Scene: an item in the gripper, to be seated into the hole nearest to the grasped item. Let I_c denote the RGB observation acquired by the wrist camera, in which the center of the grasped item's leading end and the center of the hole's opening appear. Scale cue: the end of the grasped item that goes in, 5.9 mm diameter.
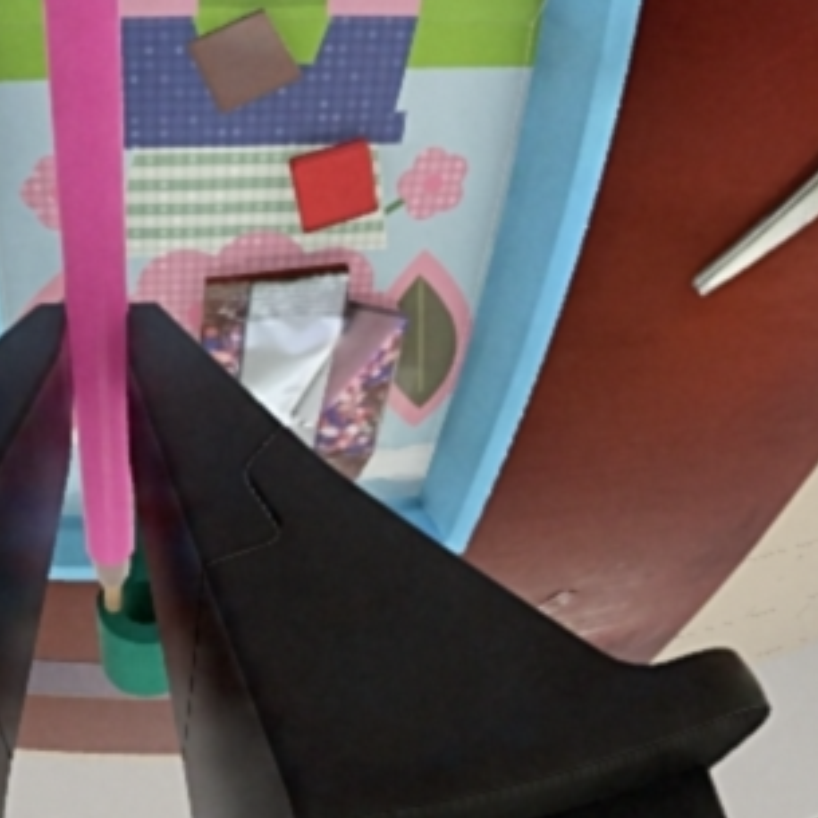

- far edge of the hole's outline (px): (145, 580)
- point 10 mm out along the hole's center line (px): (146, 572)
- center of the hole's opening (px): (146, 602)
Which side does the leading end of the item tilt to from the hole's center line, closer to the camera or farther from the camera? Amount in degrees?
0°
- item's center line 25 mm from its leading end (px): (108, 525)
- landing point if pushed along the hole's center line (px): (113, 607)
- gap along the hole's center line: 1 mm
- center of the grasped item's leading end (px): (113, 605)
